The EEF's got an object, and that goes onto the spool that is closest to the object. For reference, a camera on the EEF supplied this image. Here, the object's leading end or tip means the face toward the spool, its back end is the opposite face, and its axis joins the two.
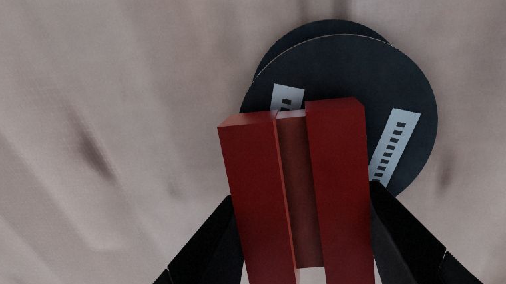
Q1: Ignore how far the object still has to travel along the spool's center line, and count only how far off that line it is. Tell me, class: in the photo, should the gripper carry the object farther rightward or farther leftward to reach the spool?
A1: It should carry it farther rightward.
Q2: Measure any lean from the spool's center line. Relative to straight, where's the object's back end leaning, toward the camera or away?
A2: It's leaning toward the camera.
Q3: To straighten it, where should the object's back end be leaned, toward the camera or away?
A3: It should be leaned away from the camera.
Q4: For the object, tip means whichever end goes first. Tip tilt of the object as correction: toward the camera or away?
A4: As correction, the tip should be tilted 11.1° toward the camera.
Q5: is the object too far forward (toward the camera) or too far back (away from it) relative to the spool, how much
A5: too far back, 14.8 mm
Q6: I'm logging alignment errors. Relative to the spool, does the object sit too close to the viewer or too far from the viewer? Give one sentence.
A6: It sits too far from the viewer.
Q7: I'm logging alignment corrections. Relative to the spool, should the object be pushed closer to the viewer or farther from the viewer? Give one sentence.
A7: It should be pushed closer to the viewer.
